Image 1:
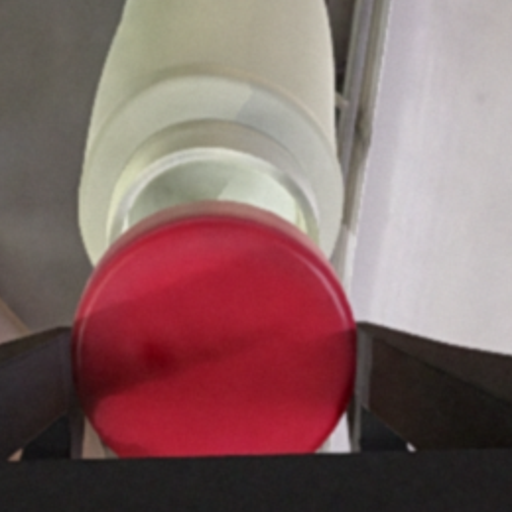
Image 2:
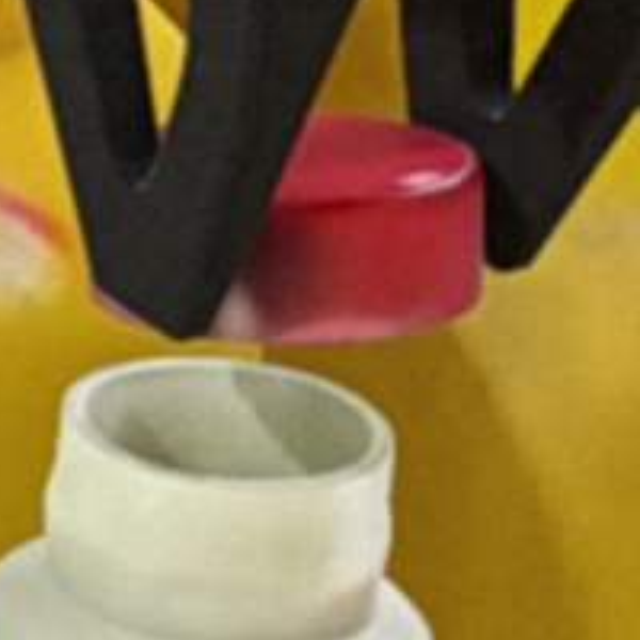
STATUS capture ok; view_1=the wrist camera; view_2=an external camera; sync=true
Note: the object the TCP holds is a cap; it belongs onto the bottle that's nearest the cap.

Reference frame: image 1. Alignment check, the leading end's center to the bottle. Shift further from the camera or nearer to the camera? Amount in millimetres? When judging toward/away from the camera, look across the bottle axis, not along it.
nearer, 6.5 mm
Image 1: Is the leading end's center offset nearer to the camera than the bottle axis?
no
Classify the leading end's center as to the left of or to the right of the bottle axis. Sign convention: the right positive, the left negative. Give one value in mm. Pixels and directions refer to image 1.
-0.3
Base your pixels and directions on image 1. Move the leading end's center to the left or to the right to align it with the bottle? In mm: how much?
right, 0.3 mm
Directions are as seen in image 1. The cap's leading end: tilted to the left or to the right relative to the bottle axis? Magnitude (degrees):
right, 1°
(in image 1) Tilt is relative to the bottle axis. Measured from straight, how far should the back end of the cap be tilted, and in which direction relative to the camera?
8°, away from the camera
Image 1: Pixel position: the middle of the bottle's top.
x=214, y=253
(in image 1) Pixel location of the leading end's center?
x=215, y=334
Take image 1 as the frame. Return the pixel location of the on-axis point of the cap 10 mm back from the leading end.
x=215, y=354
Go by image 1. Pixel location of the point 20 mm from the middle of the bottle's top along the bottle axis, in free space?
x=216, y=302
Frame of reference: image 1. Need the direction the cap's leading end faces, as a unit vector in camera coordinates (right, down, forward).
[-0.07, -0.30, 0.95]
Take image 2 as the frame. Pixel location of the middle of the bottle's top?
x=228, y=420
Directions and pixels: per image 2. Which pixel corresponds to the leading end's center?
x=285, y=291
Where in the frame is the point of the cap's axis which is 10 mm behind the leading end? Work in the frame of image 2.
x=286, y=192
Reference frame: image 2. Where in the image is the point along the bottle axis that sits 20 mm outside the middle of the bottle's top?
x=250, y=233
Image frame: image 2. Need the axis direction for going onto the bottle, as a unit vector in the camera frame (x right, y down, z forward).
[-0.06, 0.92, 0.40]
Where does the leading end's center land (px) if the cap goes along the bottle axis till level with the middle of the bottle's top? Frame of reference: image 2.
x=267, y=444
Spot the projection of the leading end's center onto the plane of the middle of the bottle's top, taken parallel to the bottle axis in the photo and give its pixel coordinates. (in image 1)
x=213, y=292
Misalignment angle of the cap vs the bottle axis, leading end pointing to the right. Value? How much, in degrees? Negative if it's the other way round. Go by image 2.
6
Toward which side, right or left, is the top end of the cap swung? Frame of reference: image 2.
left
